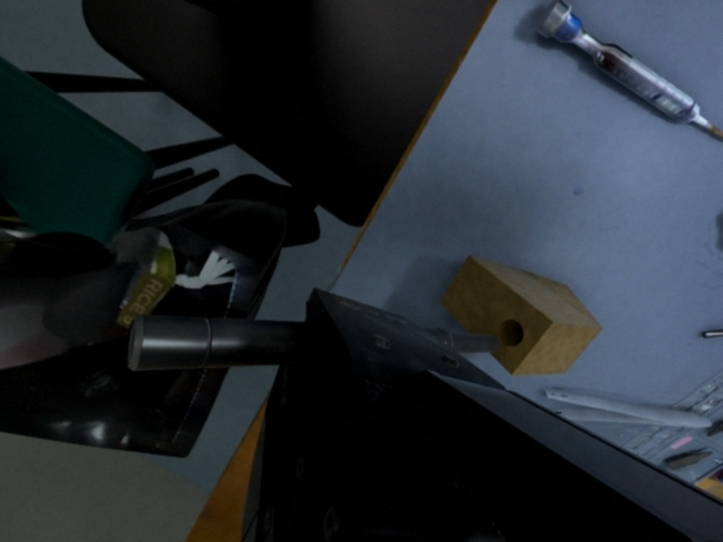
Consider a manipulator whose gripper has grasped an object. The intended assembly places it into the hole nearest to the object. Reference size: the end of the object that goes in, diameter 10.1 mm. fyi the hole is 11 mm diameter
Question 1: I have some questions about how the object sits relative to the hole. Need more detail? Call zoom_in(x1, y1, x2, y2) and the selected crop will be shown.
zoom_in(450, 270, 580, 400)
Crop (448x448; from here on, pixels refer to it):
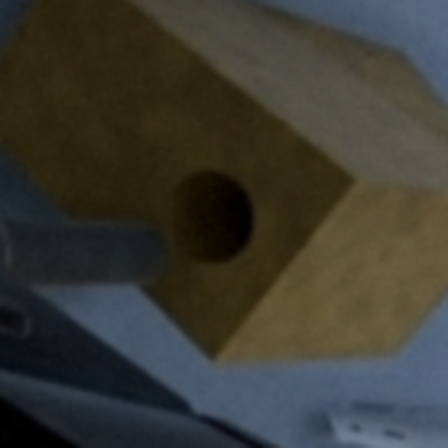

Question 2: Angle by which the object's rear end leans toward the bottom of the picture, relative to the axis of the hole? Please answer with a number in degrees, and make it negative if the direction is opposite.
1

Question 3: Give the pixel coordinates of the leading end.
[147, 253]

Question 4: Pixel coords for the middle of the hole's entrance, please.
[209, 217]

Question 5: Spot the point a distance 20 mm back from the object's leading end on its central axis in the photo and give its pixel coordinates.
[36, 253]

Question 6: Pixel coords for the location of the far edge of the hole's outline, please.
[167, 214]

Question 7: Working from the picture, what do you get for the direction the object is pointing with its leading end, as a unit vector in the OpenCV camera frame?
[0.78, 0.12, 0.62]

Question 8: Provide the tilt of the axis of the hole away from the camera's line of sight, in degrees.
30 degrees

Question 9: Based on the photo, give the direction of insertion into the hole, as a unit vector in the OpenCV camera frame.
[0.79, 0.14, 0.60]

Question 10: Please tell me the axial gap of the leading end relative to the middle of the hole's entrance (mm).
13.8 mm

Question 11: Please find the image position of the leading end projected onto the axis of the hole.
[142, 211]

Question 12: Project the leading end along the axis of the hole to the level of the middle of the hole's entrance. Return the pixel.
[215, 256]
